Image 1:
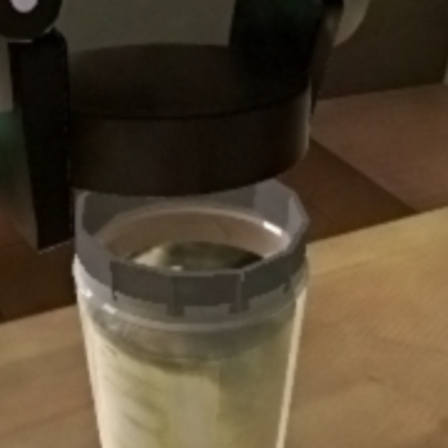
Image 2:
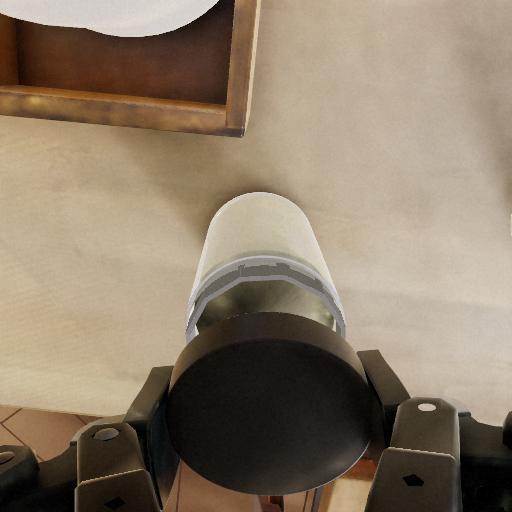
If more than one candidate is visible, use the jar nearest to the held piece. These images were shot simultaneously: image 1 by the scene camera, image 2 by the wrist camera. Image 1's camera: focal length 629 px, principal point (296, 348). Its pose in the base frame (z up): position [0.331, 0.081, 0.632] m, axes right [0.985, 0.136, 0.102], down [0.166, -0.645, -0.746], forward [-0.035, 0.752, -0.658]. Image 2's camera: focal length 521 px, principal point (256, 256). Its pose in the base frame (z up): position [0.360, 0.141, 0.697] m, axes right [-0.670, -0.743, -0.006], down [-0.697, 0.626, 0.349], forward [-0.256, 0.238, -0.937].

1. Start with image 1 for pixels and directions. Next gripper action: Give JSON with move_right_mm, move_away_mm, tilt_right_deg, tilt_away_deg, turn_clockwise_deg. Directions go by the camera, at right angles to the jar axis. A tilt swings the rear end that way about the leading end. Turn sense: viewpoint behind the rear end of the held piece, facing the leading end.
{"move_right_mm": 4.0, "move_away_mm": -5.2, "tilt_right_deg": 4, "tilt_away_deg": -4, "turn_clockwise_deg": 0}
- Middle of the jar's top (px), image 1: (194, 209)
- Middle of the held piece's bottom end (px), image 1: (172, 144)
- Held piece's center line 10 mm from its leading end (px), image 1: (167, 91)
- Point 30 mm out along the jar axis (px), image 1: (193, 49)
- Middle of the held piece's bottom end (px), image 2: (268, 391)
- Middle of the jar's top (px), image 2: (265, 349)
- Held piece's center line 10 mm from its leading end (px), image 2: (269, 417)
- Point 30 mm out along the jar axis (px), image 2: (267, 416)
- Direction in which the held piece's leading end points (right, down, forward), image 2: [-0.02, -0.43, 0.90]
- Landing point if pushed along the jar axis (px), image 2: (267, 368)
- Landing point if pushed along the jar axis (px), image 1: (174, 196)
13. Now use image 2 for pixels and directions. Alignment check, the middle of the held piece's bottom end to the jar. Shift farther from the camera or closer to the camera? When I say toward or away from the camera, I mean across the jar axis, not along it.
Closer
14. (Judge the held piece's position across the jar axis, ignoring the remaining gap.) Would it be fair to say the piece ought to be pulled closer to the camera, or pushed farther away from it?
pulled
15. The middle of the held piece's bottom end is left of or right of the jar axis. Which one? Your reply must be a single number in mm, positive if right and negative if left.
0
